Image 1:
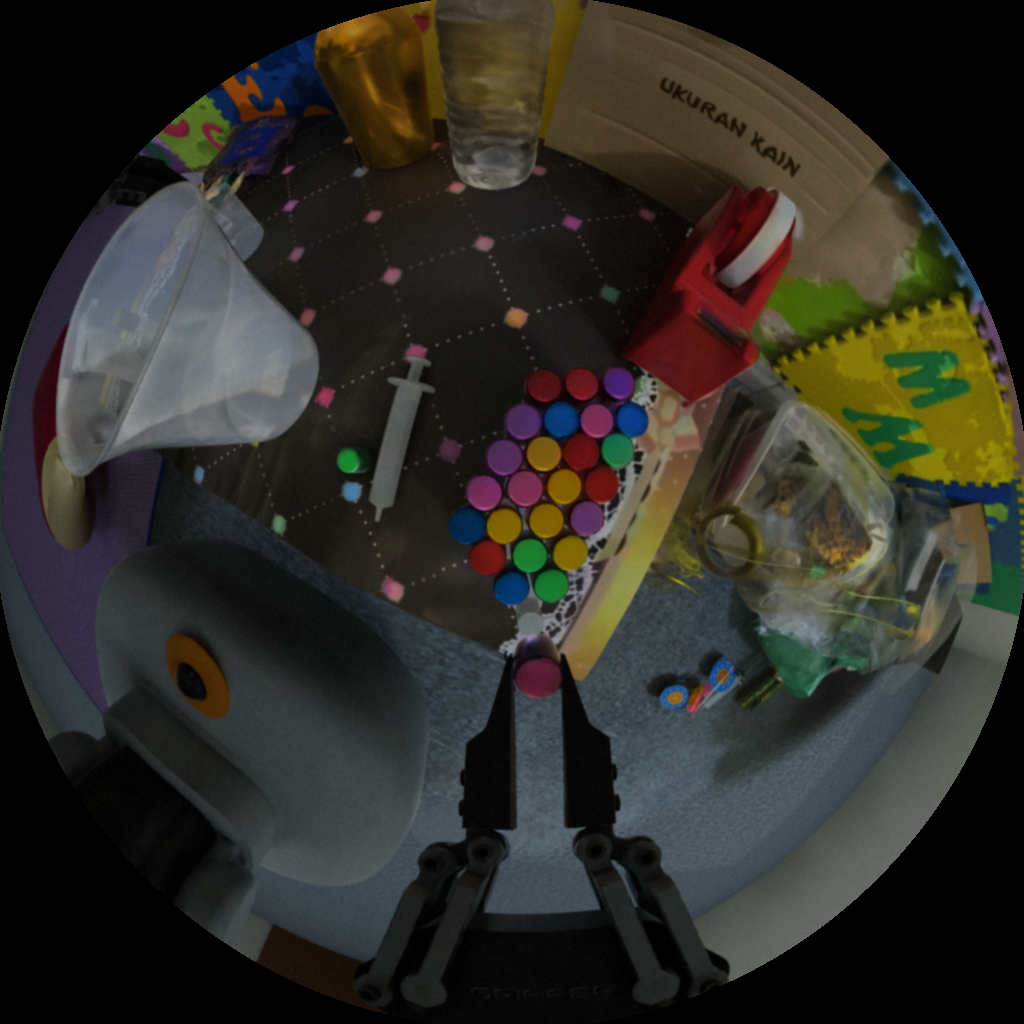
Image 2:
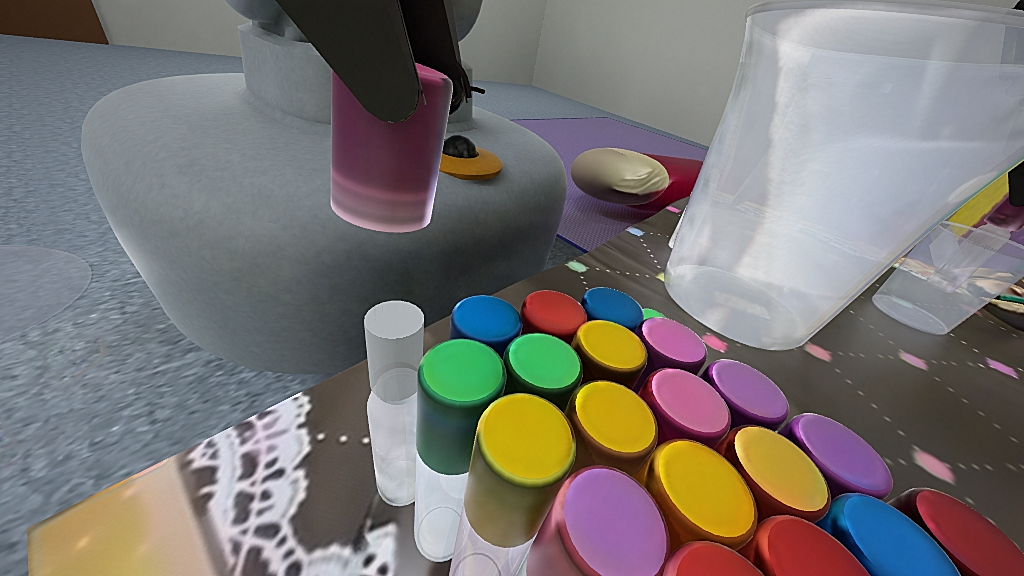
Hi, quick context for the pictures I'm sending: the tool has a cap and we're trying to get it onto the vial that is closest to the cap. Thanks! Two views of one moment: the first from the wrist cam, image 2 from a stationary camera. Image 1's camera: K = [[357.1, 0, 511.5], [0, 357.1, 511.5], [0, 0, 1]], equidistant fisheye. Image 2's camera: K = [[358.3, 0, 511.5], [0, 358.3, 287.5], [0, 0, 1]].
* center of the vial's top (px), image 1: [530, 624]
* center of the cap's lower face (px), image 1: [536, 653]
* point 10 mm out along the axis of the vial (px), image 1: [532, 633]
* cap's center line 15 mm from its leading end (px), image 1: [537, 668]
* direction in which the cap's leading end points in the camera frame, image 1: [0.03, 0.00, 1.00]
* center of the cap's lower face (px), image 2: [383, 209]
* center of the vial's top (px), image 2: [395, 318]
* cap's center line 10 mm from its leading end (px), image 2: [388, 154]
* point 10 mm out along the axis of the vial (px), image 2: [393, 281]
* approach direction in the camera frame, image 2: [-0.17, 0.80, 0.58]
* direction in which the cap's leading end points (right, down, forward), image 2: [-0.28, 0.80, 0.54]
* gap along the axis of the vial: 25.4 mm
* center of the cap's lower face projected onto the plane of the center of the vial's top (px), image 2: [387, 316]
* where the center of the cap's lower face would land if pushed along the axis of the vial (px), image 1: [530, 627]

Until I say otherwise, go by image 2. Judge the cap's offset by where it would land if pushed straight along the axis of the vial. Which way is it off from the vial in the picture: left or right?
Left

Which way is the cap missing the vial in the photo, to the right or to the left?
It's missing it to the left.

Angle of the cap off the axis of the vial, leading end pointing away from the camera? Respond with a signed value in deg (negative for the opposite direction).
0.0

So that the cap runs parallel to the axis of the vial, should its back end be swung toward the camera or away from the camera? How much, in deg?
0.0°

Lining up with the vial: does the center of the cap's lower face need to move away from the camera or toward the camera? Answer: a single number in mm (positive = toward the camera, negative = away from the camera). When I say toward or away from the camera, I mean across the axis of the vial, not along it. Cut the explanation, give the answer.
0.9

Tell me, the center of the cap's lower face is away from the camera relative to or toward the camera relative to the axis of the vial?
away
